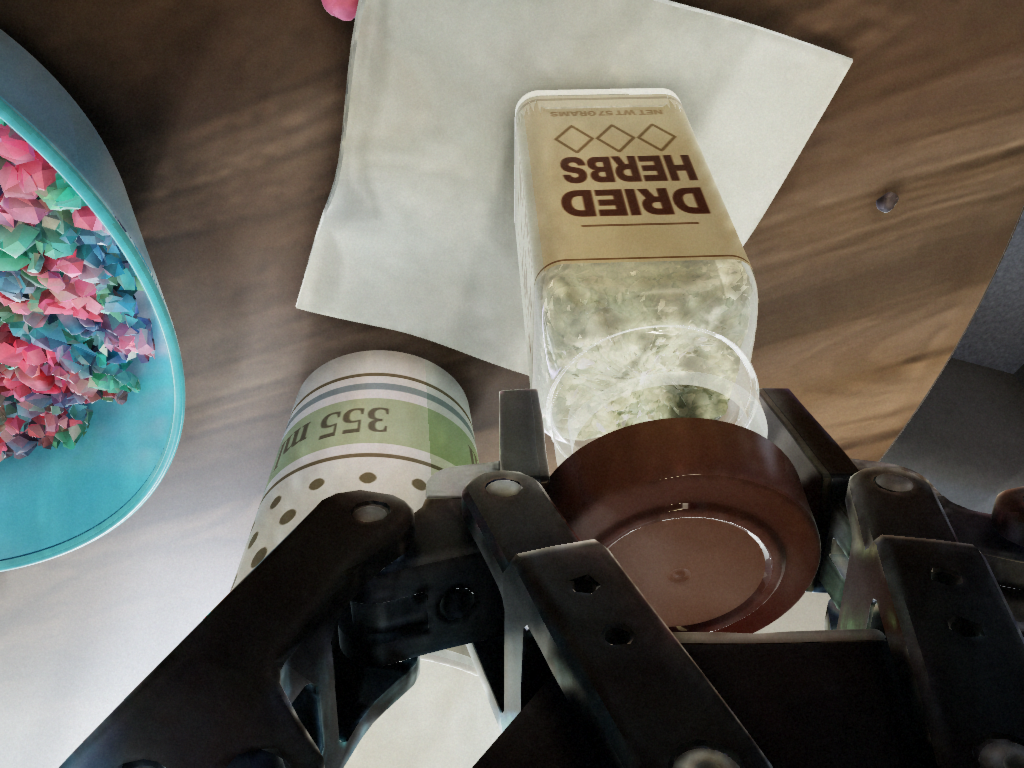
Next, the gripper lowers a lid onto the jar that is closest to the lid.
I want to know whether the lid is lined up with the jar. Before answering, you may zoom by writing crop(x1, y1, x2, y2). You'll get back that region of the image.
crop(410, 310, 860, 760)
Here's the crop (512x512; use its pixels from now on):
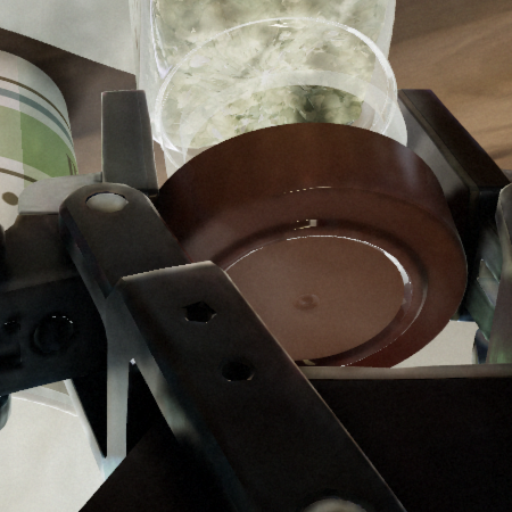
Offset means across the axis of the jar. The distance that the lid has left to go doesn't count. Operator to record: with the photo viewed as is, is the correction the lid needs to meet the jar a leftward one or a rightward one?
Rightward
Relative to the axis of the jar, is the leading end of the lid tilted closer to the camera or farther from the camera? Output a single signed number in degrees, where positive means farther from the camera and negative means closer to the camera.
5.0
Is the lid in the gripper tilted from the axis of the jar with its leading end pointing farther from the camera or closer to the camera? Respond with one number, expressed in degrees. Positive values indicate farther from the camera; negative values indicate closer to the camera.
5.0
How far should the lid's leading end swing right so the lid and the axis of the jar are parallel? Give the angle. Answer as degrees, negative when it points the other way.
-0.5
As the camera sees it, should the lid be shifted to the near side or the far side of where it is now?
the near side
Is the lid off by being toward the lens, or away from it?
Away from the lens, 1.1 mm.
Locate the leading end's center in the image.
(291, 234)
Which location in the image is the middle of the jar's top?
(286, 157)
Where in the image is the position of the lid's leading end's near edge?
(266, 125)
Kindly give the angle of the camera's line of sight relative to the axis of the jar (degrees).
49.3
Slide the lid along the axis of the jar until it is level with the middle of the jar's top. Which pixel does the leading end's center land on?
(276, 164)
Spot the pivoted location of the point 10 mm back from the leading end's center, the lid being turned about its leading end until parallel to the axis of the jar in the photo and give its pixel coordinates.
(304, 291)
